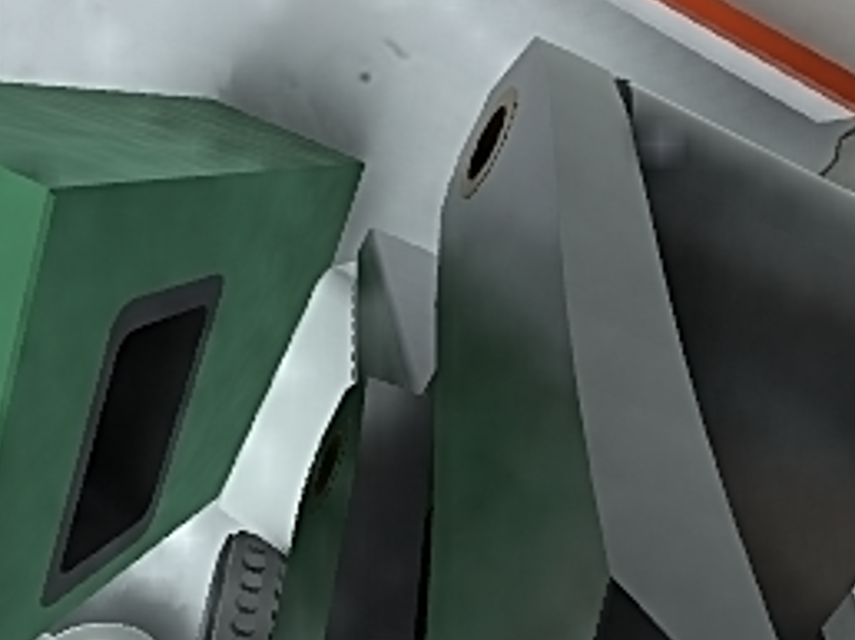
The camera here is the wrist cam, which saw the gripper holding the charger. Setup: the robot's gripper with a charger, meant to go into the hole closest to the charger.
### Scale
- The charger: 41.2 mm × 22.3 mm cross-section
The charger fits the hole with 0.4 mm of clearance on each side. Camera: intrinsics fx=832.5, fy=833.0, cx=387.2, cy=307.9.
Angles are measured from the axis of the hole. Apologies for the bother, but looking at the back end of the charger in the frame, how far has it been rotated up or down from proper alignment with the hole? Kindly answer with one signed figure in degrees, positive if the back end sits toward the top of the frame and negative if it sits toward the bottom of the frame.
-6°
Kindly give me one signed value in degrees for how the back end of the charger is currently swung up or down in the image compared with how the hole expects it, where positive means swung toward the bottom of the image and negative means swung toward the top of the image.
+6°
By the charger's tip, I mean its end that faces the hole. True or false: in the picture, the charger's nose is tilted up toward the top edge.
True
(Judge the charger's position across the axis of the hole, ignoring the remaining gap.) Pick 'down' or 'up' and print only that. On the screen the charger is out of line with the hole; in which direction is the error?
up
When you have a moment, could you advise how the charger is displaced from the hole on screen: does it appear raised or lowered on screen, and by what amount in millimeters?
Raised, 19 mm
